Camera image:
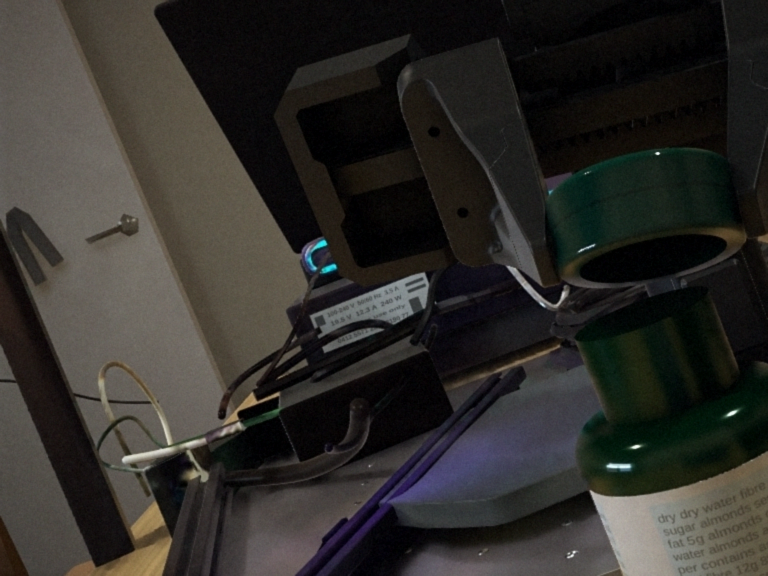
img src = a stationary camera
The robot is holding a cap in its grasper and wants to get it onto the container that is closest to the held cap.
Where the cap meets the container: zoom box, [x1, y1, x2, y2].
[398, 110, 768, 480]
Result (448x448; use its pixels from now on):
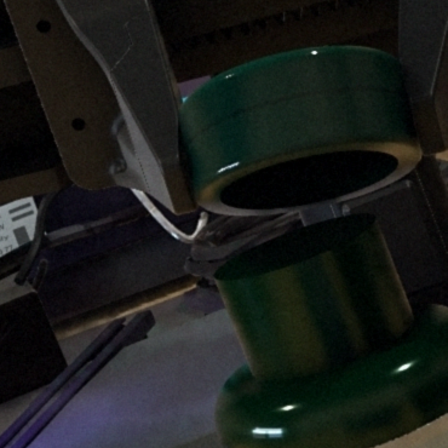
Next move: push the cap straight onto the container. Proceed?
No. Tilt the cap's rear end 9° left and 24° to the near side, pivoting on its bottom. Move the cap 6.5 mm left and 9.6 mm to the far side. Then guide it straight on.
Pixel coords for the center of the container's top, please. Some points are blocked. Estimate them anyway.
(293,246)
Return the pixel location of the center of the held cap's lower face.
(308,181)
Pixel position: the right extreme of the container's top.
(376,216)
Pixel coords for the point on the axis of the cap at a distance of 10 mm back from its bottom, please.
(296,127)
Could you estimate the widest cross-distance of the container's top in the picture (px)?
173
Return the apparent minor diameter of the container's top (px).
32
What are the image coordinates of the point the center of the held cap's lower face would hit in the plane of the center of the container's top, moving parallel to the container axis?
(332,243)
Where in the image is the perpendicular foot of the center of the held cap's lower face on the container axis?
(270,187)
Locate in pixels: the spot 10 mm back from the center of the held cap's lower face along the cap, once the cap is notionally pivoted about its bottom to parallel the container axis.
(287,128)
